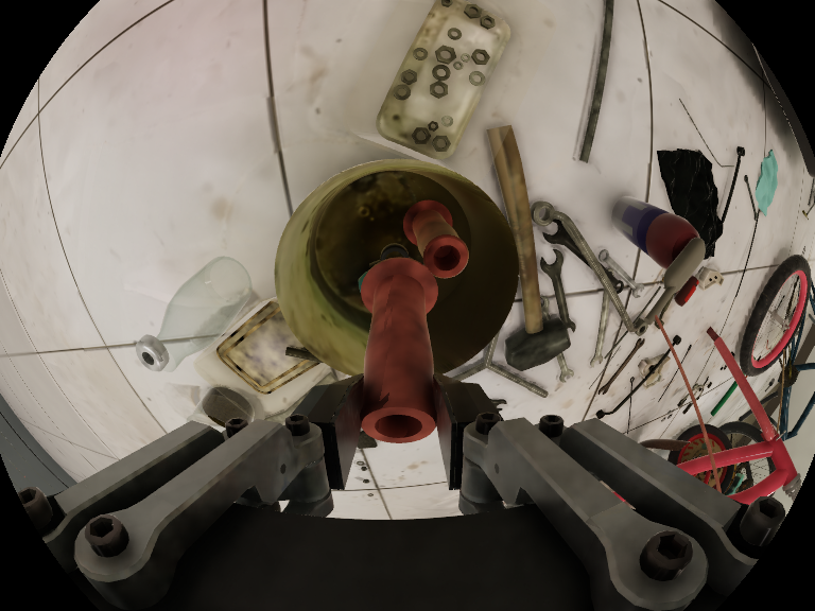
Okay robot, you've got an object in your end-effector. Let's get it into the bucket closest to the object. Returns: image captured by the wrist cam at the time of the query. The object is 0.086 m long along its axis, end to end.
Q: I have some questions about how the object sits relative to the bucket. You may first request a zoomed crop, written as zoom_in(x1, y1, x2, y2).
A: zoom_in(150, 0, 590, 440)
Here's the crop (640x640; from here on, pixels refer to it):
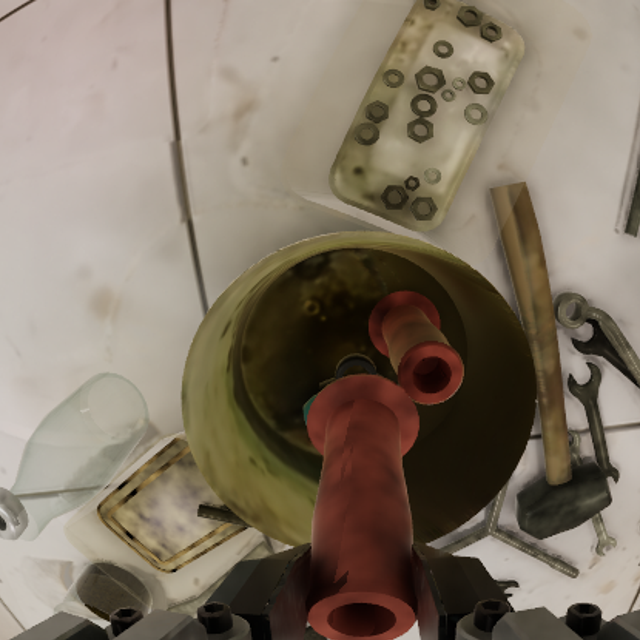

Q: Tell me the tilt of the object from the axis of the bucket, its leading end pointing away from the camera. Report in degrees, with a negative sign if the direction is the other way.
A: -7

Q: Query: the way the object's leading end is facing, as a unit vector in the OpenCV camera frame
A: [-0.02, -0.60, 0.80]

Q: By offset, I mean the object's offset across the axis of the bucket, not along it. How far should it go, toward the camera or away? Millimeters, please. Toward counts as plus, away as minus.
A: -11 mm

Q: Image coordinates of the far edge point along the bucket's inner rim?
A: [376, 554]

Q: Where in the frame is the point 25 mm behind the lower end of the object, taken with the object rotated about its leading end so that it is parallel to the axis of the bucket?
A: [366, 455]

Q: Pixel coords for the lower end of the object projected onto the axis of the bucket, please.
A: [364, 446]

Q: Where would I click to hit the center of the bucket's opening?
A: [361, 422]

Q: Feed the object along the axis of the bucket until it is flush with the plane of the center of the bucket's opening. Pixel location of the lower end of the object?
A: [360, 400]

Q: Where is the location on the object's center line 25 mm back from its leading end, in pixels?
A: [362, 462]

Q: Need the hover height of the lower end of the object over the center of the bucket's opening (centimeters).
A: 2.1

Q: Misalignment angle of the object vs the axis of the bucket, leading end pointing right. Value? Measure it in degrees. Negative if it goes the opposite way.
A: 4

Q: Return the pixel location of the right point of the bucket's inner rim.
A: [533, 405]
